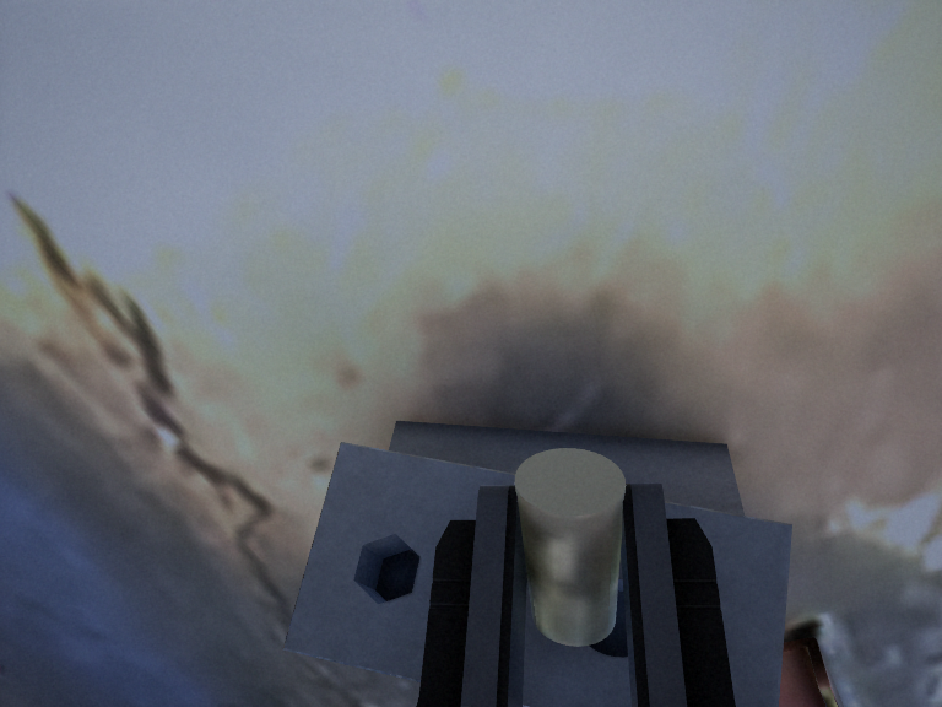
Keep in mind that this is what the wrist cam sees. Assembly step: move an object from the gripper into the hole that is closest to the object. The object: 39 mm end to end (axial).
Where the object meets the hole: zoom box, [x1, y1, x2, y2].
[350, 337, 720, 707]
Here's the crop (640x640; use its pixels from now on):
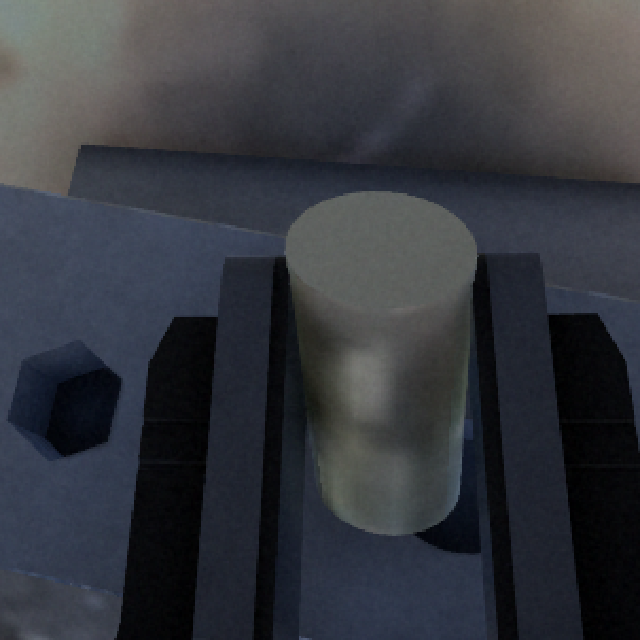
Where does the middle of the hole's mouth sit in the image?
(462, 484)
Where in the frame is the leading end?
(386, 482)
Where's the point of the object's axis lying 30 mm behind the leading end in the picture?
(383, 309)
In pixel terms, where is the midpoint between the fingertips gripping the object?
(384, 360)
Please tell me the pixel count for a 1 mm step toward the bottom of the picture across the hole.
7.8
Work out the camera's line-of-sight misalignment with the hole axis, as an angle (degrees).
5 deg
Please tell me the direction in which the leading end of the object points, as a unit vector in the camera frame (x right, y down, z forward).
[0.09, 0.77, 0.63]
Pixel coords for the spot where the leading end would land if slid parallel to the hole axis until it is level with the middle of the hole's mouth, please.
(388, 504)
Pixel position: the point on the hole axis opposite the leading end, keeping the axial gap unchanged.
(476, 458)
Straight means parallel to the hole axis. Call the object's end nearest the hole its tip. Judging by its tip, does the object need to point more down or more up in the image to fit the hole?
up
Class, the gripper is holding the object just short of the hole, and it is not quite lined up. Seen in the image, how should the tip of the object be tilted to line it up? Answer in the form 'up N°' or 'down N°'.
up 28°
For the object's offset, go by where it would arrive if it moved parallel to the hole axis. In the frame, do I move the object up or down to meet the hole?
up
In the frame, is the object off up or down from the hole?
down
